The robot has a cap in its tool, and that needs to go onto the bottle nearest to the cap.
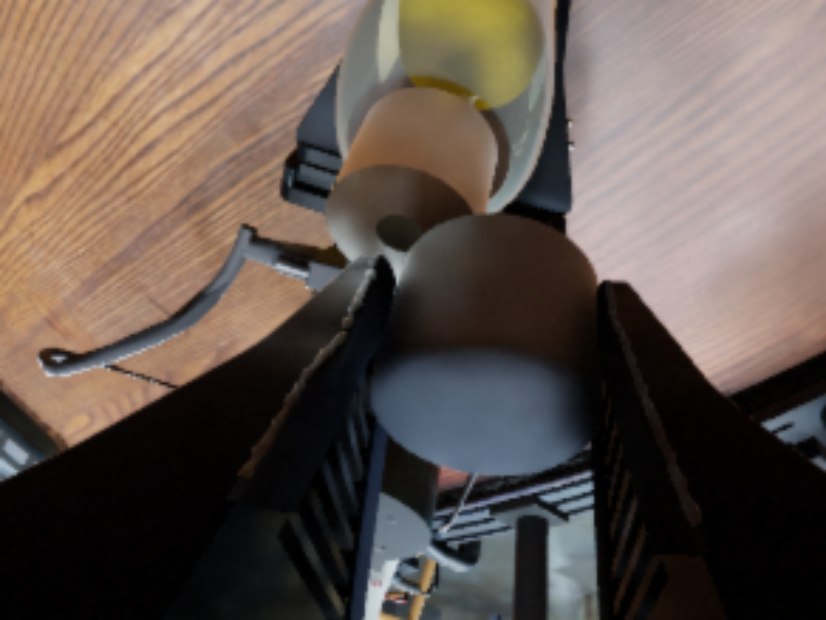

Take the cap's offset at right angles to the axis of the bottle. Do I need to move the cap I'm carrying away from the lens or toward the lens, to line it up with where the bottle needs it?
I need to move it toward the lens.

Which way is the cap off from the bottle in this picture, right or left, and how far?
Right, 17.8 mm

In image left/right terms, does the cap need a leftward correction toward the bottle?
Yes

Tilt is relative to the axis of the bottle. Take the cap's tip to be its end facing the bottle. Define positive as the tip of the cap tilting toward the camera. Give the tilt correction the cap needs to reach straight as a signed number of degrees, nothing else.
4
